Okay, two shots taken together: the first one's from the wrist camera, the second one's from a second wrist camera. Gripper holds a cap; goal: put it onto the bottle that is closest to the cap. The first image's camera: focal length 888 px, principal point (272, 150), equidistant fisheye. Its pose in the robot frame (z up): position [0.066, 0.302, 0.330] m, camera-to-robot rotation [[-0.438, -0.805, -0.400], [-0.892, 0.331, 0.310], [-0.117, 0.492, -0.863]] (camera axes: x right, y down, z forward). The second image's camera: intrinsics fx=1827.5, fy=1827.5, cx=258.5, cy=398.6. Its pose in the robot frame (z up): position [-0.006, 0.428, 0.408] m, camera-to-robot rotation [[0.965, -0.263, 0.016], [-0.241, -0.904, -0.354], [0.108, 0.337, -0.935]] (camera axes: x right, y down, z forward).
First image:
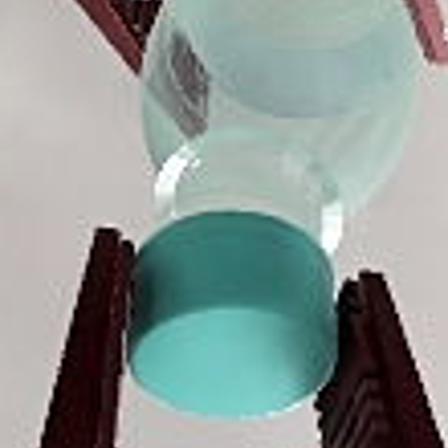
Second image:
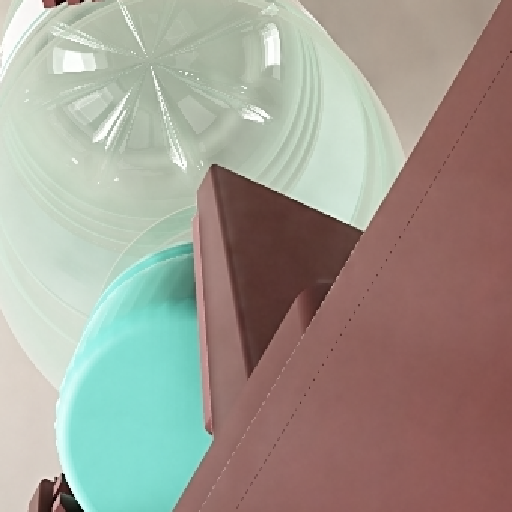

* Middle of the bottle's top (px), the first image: (246, 215)
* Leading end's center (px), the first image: (231, 281)
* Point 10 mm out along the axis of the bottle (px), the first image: (238, 248)
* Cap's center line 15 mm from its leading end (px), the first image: (231, 356)
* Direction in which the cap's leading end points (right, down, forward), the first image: [-0.03, -0.66, 0.75]
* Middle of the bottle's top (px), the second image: (235, 339)
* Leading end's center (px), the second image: (228, 377)
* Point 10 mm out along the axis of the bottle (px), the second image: (243, 366)
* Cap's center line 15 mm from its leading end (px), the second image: (208, 438)
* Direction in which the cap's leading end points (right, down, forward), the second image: [0.12, -0.43, 0.90]
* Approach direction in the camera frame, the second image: [-0.11, -0.34, 0.94]
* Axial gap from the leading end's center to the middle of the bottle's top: 16 mm
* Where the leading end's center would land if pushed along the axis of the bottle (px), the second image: (216, 333)
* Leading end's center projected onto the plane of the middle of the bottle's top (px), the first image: (245, 226)
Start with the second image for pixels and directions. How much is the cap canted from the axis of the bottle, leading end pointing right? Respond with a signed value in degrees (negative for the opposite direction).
14
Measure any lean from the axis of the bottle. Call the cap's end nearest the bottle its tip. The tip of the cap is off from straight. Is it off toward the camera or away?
toward
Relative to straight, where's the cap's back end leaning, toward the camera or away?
It's leaning away from the camera.
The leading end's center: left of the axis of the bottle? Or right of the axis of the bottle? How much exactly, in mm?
Left, 2 mm
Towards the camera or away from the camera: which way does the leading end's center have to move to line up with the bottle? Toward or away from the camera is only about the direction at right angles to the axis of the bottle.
Away
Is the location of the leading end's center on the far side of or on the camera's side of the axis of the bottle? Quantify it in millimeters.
Camera's side, 1 mm
